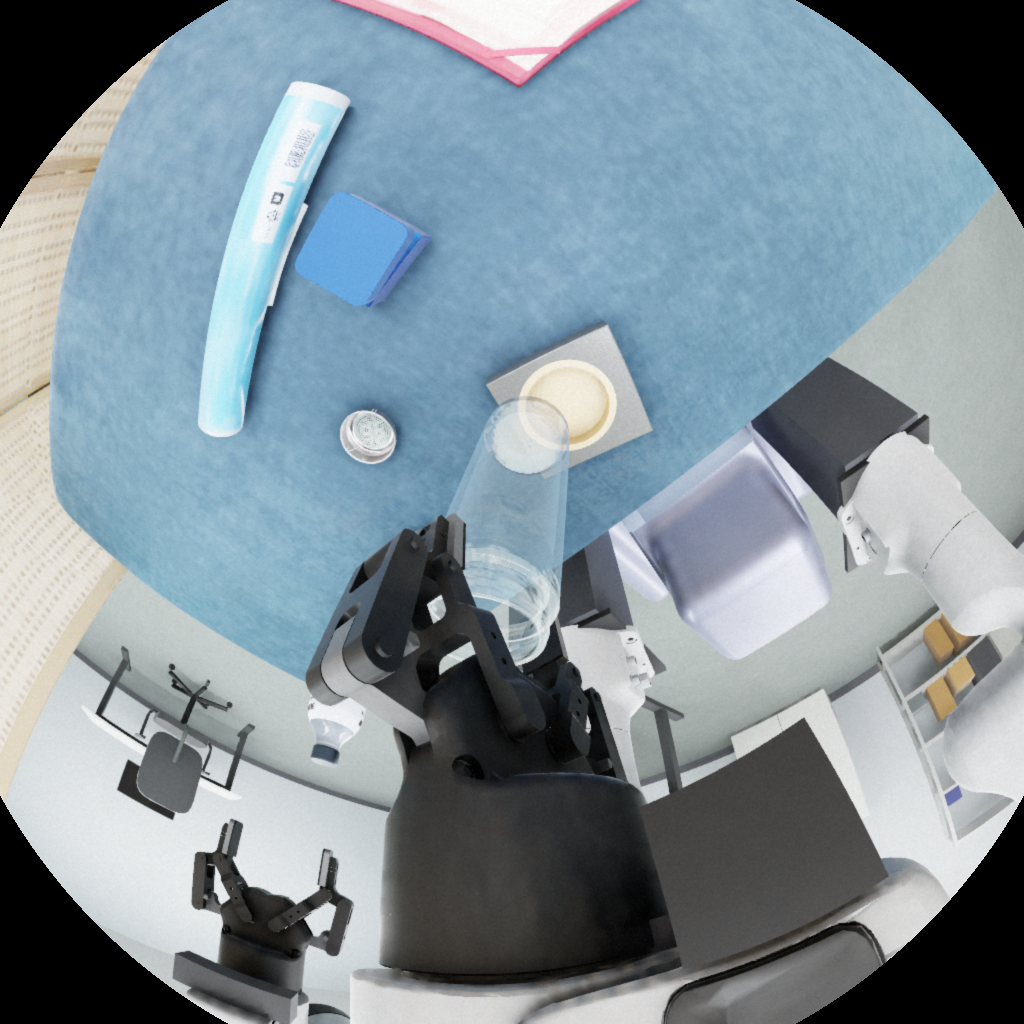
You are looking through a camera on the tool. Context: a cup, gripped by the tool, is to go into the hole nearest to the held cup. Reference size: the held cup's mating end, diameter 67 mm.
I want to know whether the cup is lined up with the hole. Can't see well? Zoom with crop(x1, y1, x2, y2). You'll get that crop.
crop(310, 240, 750, 680)
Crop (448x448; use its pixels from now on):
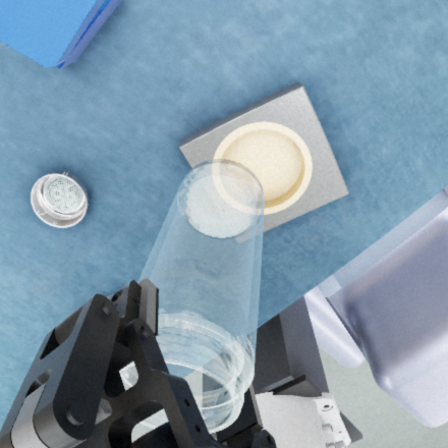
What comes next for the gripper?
Swing the cup's back end 8° right, pivoting on its leading end. Move the cup 35.3 mm right and 13.7 mm toward the camera. Then slide it straight in.
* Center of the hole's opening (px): (262, 170)
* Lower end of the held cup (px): (221, 197)
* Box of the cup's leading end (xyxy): [180, 158, 263, 232]
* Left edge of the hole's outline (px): (220, 177)
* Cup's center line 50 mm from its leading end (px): (214, 231)
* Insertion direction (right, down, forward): [0.00, -0.60, 0.80]
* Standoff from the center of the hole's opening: 7.0 mm
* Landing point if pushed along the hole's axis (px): (221, 193)
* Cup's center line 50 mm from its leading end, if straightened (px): (224, 229)
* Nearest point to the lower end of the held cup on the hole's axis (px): (263, 173)
